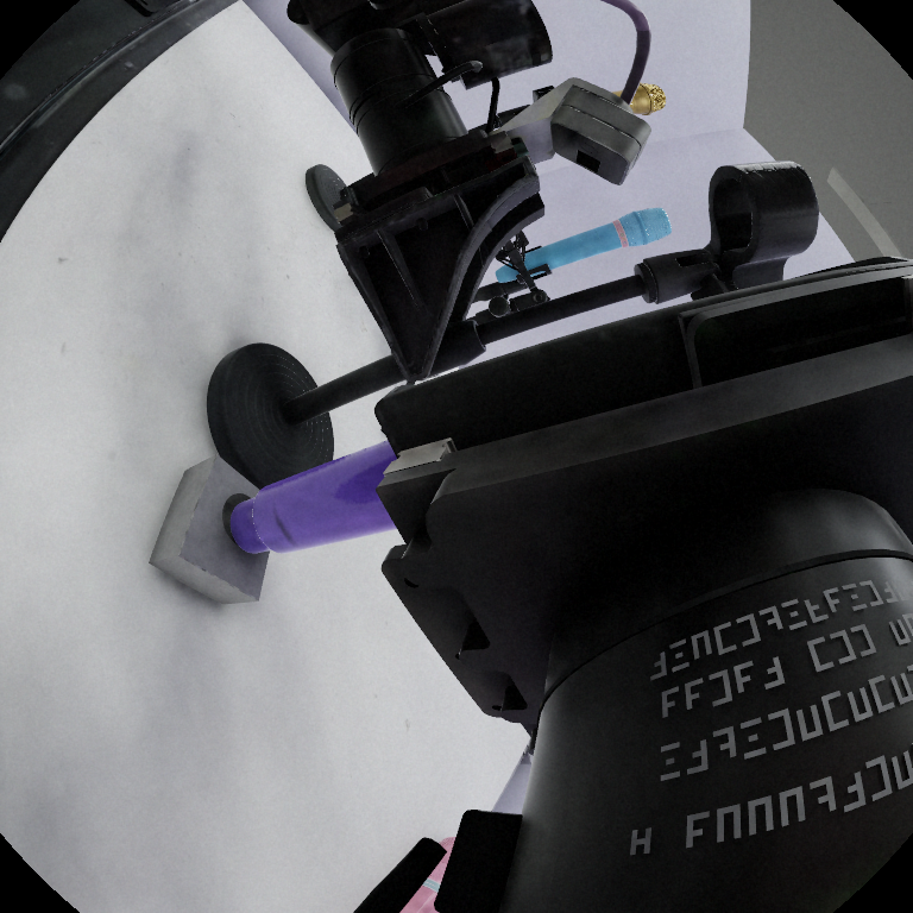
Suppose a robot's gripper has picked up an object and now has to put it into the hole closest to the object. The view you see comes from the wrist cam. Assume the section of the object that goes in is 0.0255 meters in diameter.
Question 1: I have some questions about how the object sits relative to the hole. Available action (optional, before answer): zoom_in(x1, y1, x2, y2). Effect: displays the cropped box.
zoom_in(150, 400, 400, 650)
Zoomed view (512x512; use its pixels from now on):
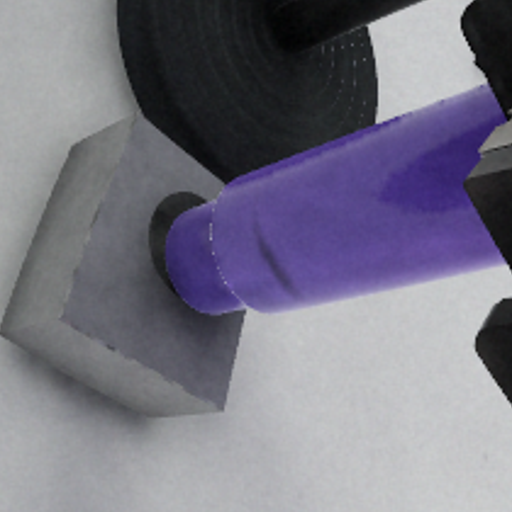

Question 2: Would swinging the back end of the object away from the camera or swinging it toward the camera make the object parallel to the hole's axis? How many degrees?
0°

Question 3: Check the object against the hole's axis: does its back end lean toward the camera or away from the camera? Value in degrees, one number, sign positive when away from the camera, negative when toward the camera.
0
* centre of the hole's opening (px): (192, 246)
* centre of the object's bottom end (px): (204, 261)
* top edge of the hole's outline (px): (177, 192)
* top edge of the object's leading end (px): (188, 209)
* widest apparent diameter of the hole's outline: 113 px
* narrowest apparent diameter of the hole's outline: 81 px
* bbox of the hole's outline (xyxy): [149, 191, 233, 302]
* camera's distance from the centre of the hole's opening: 20.8 cm
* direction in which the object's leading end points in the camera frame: [-0.91, 0.28, 0.30]
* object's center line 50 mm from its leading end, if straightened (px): (362, 216)
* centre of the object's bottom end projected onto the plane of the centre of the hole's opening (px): (193, 265)
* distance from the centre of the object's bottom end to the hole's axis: 0.45 cm
